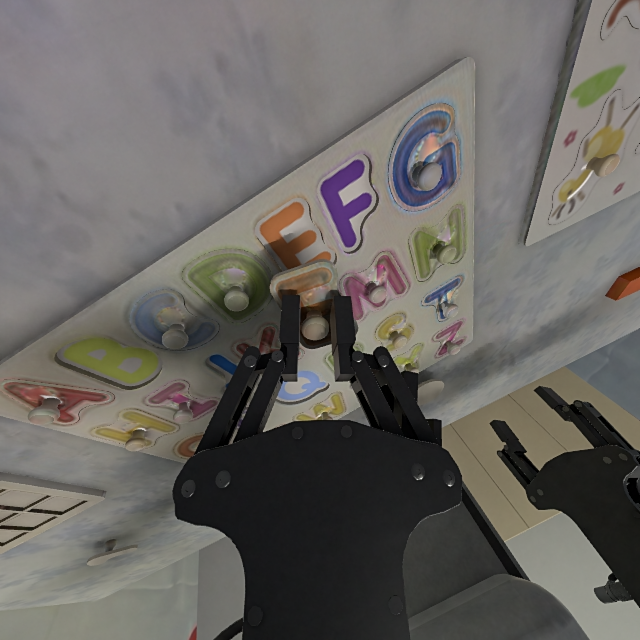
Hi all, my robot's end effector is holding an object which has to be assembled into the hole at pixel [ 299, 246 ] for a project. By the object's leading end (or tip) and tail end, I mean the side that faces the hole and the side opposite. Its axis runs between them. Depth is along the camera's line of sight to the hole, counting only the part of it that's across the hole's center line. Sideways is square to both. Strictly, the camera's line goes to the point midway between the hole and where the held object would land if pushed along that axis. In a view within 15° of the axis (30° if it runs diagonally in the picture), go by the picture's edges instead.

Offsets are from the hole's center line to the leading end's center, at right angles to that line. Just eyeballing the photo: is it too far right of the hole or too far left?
It's too far left.
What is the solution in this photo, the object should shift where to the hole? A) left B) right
B
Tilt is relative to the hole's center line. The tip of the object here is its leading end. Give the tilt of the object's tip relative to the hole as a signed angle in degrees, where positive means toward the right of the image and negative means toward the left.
+12°
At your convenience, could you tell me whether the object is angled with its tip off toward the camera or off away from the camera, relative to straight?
Away
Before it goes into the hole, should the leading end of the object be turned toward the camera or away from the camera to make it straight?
toward
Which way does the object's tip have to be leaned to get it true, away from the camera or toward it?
Toward
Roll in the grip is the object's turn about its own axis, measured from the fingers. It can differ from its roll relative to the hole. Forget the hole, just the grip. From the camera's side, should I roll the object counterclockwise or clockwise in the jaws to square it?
clockwise
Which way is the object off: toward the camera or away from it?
Away from the camera, 13.0 mm.
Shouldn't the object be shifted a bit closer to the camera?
Yes
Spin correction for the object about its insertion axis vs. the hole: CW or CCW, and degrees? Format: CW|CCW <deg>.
CCW 8
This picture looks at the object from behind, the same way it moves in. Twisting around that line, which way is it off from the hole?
Clockwise.
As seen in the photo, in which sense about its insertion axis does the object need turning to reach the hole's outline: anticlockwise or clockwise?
anticlockwise
